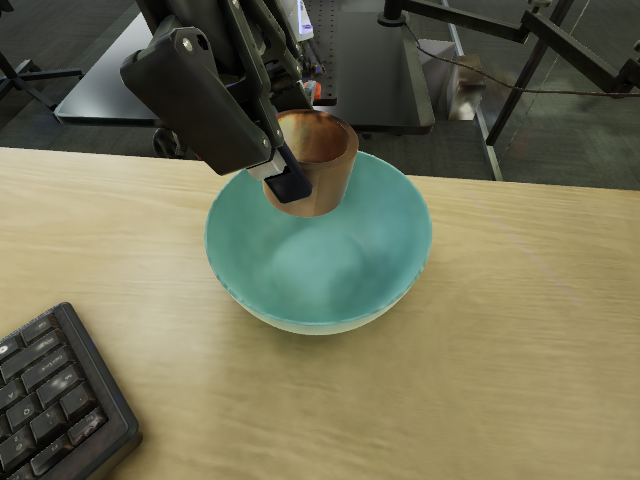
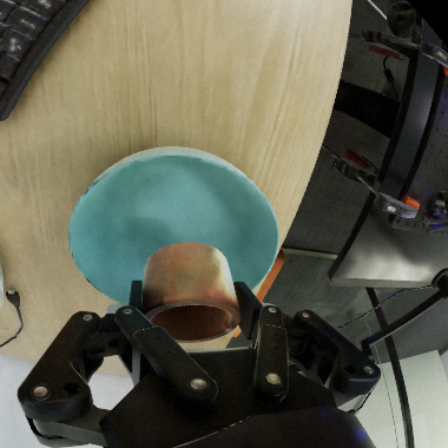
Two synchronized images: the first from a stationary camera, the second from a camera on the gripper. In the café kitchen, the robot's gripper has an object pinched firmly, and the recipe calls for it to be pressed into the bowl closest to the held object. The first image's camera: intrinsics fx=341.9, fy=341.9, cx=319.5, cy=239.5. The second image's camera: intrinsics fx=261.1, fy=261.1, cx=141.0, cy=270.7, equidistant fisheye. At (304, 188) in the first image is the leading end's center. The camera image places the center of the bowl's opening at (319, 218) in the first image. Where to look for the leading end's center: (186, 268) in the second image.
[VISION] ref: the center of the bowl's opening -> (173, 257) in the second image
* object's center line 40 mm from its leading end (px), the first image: (308, 142)
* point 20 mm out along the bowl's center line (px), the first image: (319, 199)
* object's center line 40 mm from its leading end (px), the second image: (189, 319)
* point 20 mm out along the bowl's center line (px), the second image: (173, 276)
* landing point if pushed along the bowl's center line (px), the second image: (185, 247)
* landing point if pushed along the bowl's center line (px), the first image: (305, 209)
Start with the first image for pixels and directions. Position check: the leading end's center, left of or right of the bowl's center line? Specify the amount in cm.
left, 1.05 cm
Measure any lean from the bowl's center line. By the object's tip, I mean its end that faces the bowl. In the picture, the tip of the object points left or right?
left
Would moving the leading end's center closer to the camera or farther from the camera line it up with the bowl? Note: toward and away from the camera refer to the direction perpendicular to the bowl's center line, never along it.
closer
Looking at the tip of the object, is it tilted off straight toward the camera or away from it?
Toward
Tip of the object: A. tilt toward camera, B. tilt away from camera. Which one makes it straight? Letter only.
B
